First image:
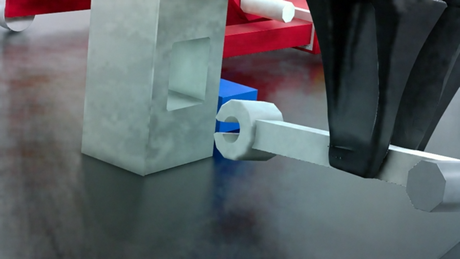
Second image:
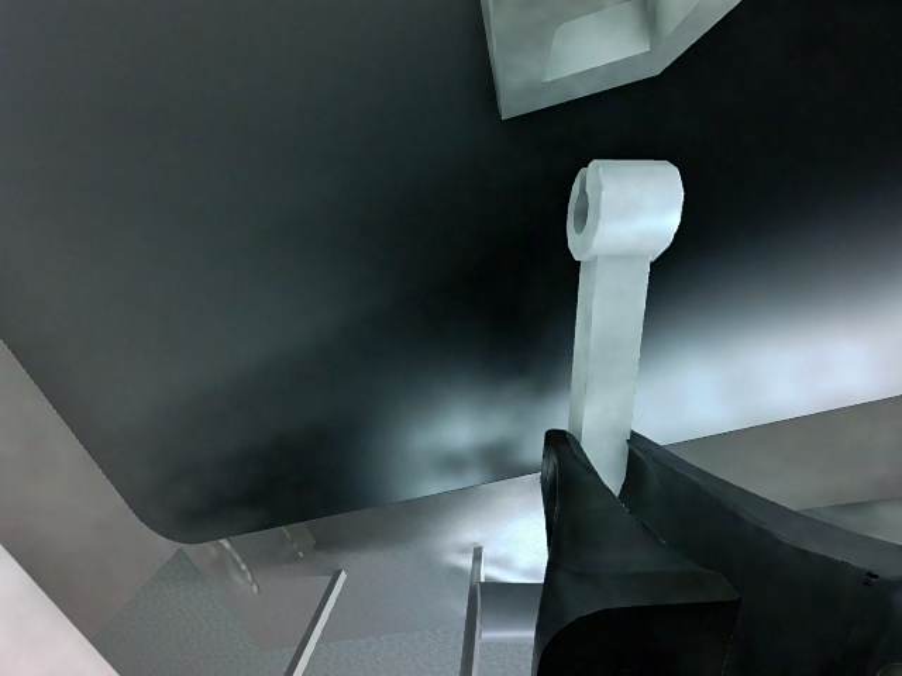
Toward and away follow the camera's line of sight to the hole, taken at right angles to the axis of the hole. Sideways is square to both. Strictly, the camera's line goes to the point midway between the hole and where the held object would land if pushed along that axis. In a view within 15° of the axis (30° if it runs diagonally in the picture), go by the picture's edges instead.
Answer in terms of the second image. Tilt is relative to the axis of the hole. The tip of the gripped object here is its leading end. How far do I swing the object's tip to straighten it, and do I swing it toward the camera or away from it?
11°, toward the camera
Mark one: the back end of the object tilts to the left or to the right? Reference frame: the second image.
left
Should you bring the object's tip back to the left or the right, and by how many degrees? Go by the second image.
The left, 10°
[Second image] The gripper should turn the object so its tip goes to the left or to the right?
So the tip goes to the left.
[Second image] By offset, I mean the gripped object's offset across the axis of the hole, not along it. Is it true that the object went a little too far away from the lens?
Yes
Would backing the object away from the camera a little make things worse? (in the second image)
Yes
